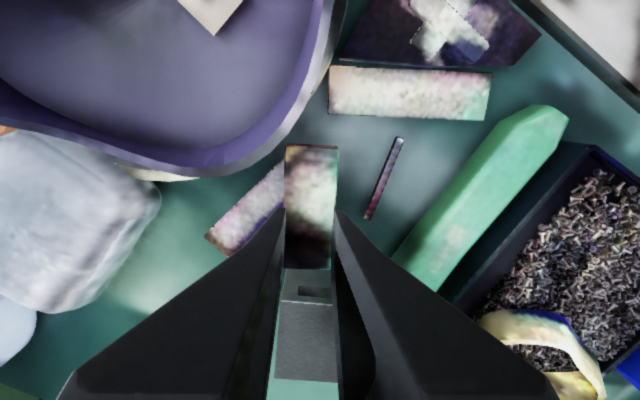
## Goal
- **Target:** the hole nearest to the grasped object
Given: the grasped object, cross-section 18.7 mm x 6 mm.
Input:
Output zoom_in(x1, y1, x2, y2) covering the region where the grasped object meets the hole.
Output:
zoom_in(160, 110, 430, 380)
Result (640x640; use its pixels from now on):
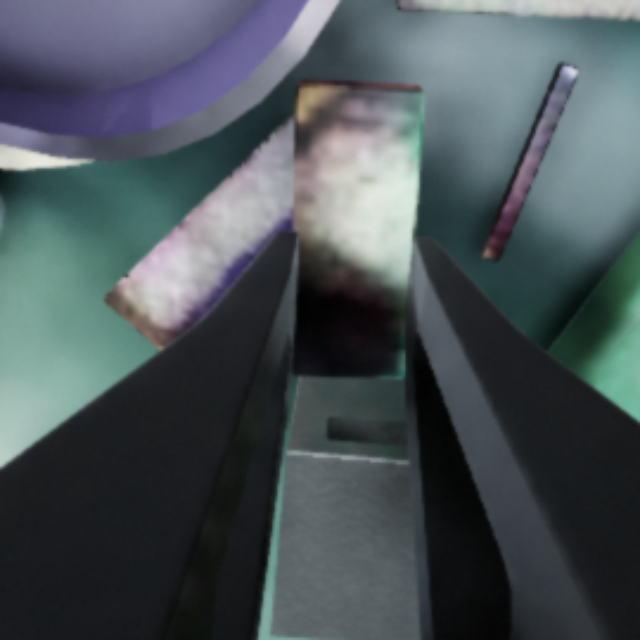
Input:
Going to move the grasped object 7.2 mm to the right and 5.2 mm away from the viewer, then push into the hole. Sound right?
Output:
Not yet. Tilt the grasped object's tail end 3° to the right, pivoting on its leading end. Then make that move, and push it straight in.
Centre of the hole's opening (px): (382, 432)
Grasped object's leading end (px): (347, 369)
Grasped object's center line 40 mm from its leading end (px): (358, 132)
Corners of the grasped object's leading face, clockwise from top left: (292, 359), (402, 362), (405, 381), (289, 377)
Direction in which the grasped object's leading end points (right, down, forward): [-0.05, 0.95, 0.30]
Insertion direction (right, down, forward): [-0.11, 0.95, 0.30]
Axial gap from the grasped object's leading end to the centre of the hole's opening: 14.6 mm
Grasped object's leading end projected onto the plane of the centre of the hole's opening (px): (339, 444)
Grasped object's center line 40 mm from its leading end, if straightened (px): (374, 133)
